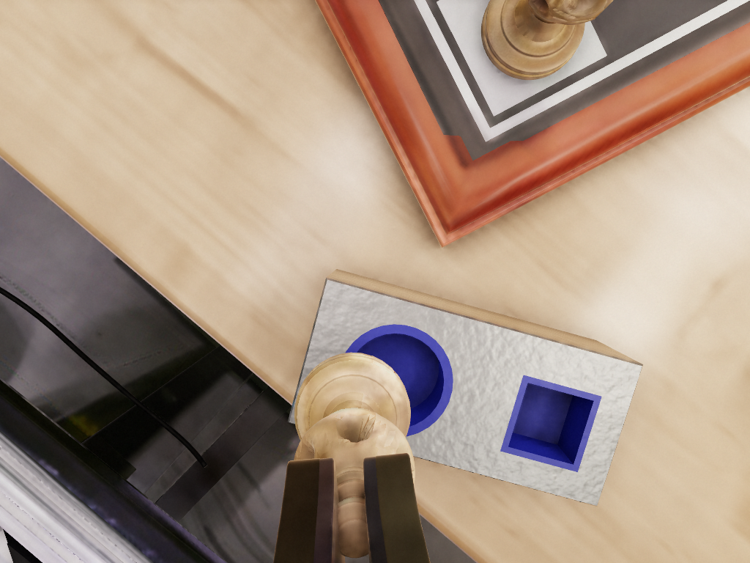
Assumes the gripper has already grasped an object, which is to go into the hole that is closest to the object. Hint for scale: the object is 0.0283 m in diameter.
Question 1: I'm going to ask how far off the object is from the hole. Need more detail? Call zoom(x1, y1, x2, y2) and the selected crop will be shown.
zoom(220, 163, 620, 563)
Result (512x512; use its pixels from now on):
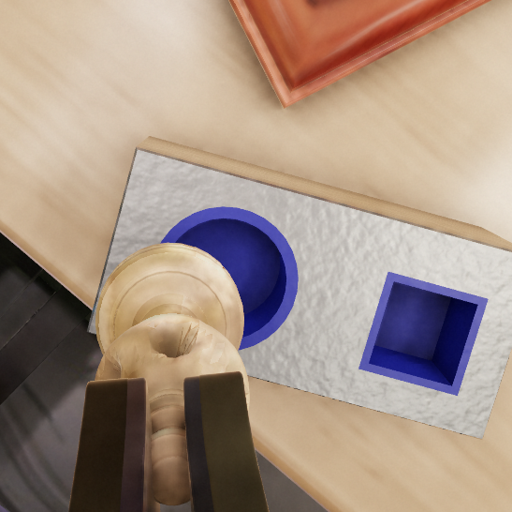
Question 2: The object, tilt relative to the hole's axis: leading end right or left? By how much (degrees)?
Left, 3°
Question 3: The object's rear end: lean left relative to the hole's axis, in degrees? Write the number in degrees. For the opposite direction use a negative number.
-3
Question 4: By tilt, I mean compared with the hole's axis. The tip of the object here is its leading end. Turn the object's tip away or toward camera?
toward
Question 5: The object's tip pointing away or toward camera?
away
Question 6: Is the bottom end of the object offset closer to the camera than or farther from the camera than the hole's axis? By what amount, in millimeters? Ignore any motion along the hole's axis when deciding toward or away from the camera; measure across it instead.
Closer, 0.1 mm
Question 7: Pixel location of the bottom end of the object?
(170,312)
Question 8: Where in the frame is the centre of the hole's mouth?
(224,279)
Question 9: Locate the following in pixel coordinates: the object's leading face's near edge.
(173,241)
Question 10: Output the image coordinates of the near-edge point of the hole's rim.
(227,218)
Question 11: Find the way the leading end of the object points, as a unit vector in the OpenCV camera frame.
[-0.04, -0.03, 1.00]
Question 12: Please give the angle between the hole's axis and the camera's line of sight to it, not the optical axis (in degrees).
15°
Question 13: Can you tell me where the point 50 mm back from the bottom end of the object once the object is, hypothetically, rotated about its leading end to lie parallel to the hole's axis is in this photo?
(148,434)
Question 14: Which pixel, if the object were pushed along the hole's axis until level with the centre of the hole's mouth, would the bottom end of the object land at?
(176,276)
